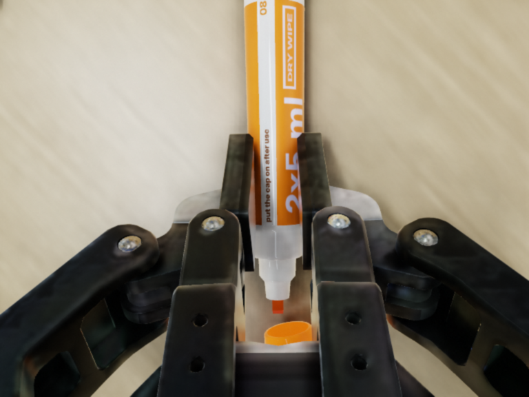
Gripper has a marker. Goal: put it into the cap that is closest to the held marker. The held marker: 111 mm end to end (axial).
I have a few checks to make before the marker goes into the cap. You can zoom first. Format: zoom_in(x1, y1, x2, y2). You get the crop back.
zoom_in(180, 210, 350, 380)
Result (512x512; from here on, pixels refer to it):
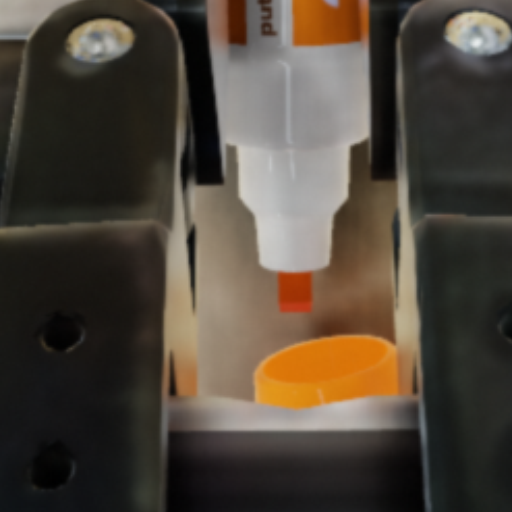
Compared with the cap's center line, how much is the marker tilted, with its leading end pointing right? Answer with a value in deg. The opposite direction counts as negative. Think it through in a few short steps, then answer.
Leading end at (295, 316)
30 mm back along its center line: (291, 30)
If it were straight, that would be at (245, 34)
The difference has a component of 46.7 px right
At about 9.68 px/mm, that's 46.7 / 9.68 = 4.8 mm
Its tail end leans asin(4.8 / 30) = 9° that way, so its leading end points left
Answer: -9
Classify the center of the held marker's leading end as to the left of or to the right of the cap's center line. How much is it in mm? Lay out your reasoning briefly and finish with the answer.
Leading end at (295, 316), cap at (325, 359)
Gap along the axis ≈ 4.0 mm
Pushed straight in, it lands at (301, 353)
Its miss has a component of 22.1 px left
Scale that way ≈ 9.65 px/mm
Offset = 22.1 / 9.65 = 2.3 mm
Answer: Left, 2.3 mm
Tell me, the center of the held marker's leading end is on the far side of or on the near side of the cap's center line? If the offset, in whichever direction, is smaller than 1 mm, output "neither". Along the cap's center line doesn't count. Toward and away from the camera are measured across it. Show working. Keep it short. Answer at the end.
Leading end at (295, 316), cap at (325, 359)
Gap along the axis ≈ 4.0 mm
Pushed straight in, it lands at (301, 353)
Its miss has a component of 10.3 px to the far side
Scale that way ≈ 3.09 px/mm
Offset = 10.3 / 3.09 = 3.3 mm
Answer: Far side
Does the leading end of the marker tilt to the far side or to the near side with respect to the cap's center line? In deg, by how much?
Far side, 1°
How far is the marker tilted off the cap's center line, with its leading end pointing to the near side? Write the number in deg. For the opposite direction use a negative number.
-1
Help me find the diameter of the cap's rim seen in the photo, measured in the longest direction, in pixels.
125 px
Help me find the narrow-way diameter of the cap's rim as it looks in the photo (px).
40 px
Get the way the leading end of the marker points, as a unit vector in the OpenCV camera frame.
[0.01, 1.00, 0.07]
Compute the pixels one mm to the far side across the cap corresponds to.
3.2
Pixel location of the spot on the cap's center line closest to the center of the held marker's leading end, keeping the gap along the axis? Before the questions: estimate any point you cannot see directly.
(318, 322)
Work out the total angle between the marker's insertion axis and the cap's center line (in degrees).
9°
